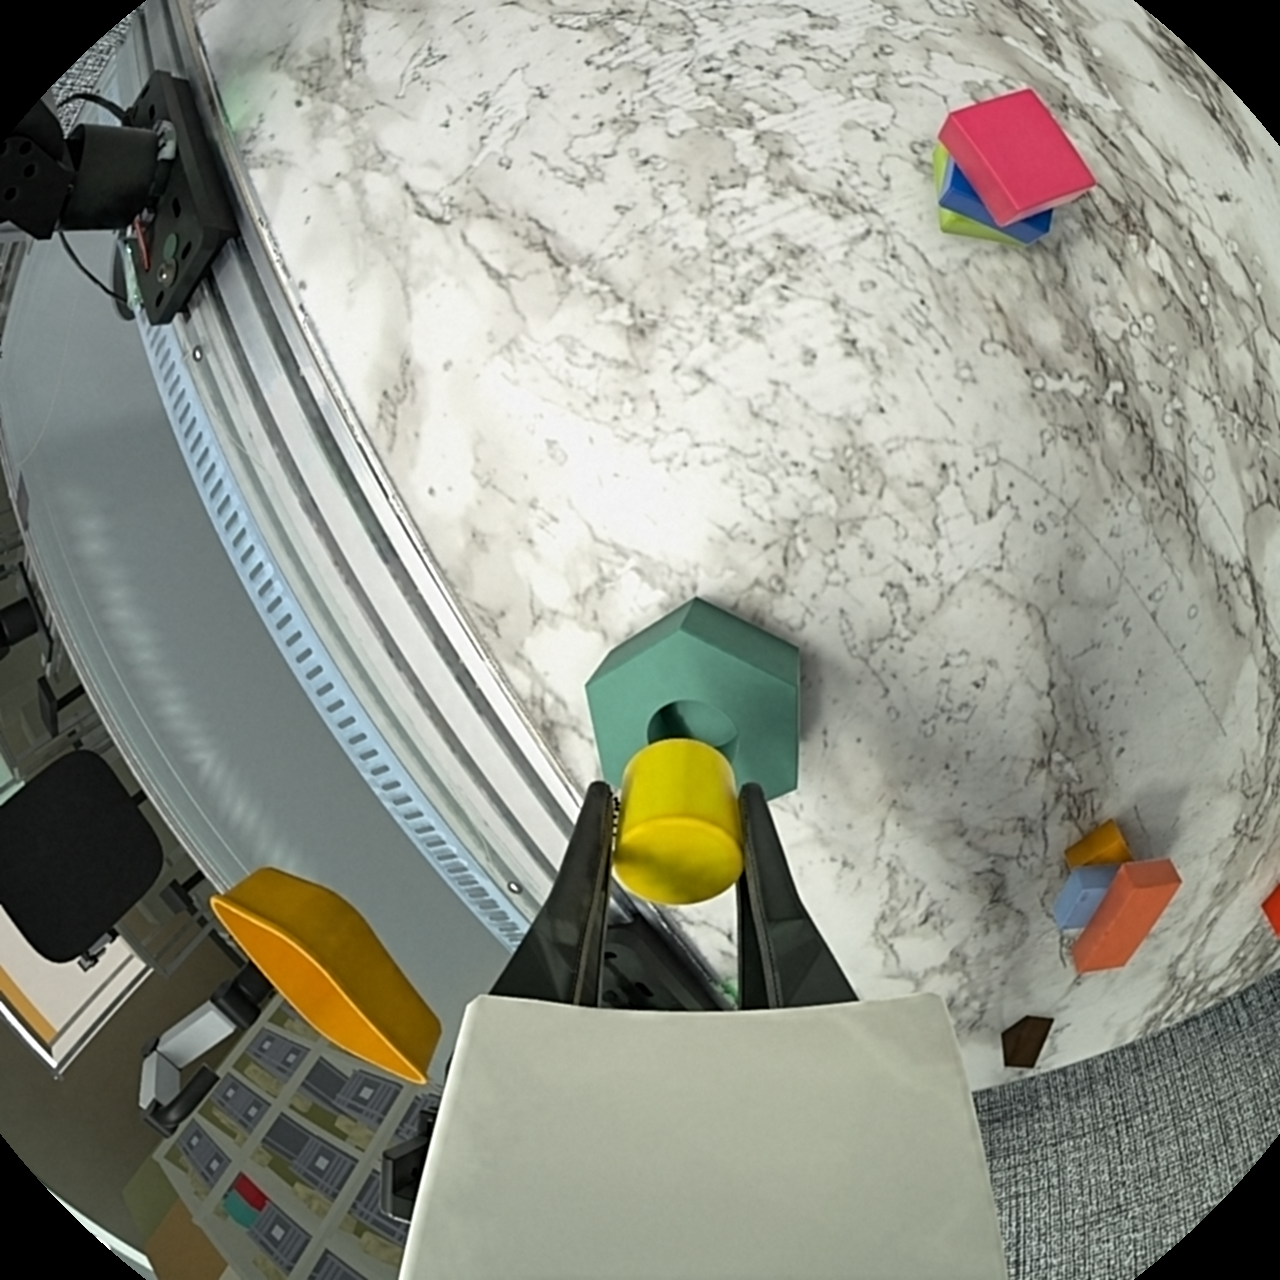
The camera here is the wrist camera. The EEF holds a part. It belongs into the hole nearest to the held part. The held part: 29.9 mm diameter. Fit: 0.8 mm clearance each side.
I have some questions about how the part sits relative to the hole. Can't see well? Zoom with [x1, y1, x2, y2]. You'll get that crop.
[510, 570, 870, 930]
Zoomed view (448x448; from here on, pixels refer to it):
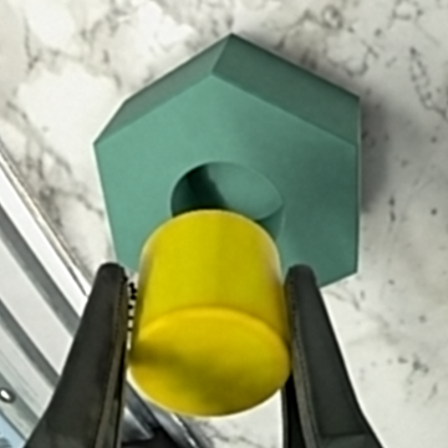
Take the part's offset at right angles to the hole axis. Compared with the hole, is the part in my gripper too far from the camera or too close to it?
It's too close to the camera.
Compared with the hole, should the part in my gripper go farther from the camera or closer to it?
It should go farther from the camera.
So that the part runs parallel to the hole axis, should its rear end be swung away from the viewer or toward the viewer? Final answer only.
Away
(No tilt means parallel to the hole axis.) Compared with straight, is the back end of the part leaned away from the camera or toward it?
Toward the camera
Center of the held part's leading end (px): (209, 264)
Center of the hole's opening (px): (226, 211)
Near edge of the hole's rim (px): (242, 164)
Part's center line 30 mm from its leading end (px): (210, 366)
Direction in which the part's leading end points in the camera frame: [0.05, -0.41, 0.91]
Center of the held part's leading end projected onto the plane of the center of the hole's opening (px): (239, 176)
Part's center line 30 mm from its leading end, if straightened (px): (175, 363)
